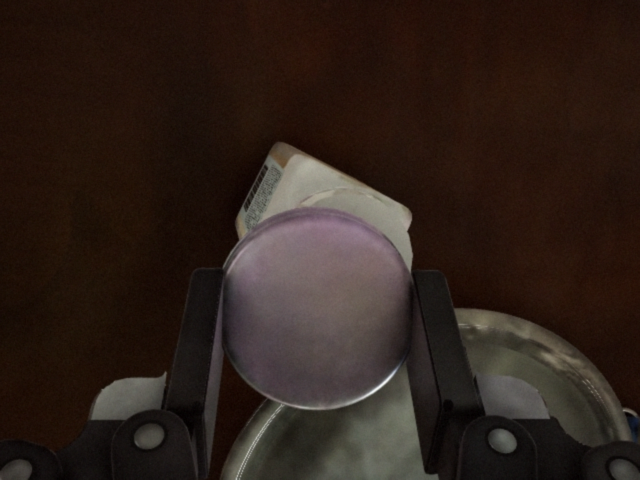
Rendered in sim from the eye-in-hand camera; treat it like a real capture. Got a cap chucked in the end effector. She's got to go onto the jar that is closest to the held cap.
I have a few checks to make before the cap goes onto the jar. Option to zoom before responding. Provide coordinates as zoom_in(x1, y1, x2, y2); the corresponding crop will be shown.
zoom_in(100, 90, 490, 480)
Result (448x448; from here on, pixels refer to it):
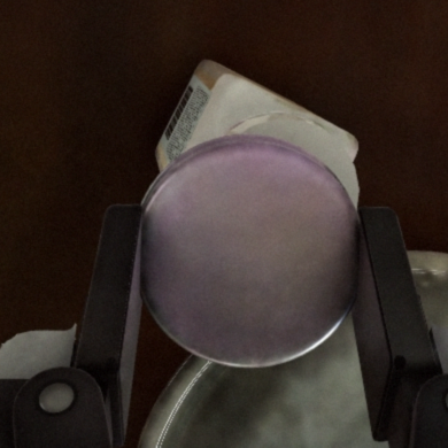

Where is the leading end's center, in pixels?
(247, 245)

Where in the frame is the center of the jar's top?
(282, 197)

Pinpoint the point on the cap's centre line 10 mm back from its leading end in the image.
(250, 258)

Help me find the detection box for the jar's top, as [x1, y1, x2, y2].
[203, 119, 358, 272]

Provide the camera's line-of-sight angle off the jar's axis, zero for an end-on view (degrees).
18

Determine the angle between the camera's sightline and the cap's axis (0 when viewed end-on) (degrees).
14

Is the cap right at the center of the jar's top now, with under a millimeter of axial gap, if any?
No

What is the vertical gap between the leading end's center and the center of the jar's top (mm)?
34.1

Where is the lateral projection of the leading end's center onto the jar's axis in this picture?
(316, 238)

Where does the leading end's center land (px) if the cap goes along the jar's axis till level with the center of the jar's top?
(225, 202)

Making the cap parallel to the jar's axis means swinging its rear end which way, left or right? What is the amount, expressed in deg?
6° right

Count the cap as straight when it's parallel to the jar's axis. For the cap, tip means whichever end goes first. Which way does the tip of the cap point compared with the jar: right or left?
Right

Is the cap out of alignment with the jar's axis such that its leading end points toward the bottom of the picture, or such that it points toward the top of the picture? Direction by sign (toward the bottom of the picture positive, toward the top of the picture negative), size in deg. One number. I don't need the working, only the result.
4

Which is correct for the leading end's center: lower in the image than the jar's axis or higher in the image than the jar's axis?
Lower

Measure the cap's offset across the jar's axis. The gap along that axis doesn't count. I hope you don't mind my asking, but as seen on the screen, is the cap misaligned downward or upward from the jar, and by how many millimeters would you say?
Downward, 0.7 mm
